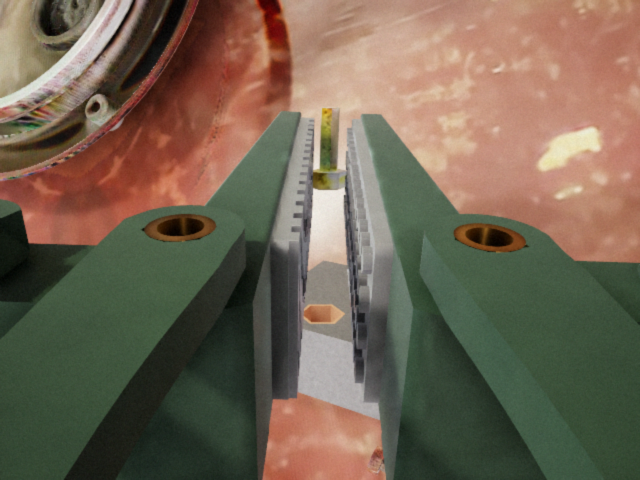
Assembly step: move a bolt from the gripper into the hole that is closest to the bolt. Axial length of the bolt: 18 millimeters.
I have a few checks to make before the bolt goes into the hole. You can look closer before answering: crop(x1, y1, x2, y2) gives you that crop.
crop(120, 0, 460, 340)
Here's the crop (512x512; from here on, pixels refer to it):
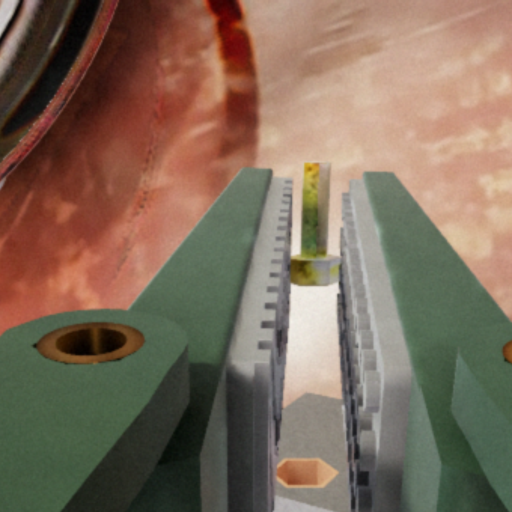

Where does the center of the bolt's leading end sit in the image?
(313, 282)

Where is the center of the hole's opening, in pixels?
(303, 472)

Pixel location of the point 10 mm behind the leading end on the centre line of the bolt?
(312, 215)

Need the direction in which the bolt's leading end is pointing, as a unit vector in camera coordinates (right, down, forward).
[0.02, 0.96, 0.27]

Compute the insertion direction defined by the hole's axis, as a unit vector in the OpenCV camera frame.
[0.01, 0.94, 0.35]

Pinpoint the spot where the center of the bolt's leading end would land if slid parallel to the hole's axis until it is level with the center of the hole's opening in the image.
(314, 481)

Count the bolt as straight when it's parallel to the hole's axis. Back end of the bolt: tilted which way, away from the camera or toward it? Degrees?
Away from the camera, 5°

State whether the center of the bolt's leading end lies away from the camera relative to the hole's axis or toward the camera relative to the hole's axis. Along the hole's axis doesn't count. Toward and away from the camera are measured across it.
Toward

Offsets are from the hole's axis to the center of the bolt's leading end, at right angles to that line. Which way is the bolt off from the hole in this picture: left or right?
right

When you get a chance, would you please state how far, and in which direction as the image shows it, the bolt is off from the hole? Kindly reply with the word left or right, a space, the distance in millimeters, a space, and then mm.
right 2 mm

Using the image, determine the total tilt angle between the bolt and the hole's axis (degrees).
5

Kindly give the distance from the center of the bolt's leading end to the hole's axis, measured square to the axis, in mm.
4
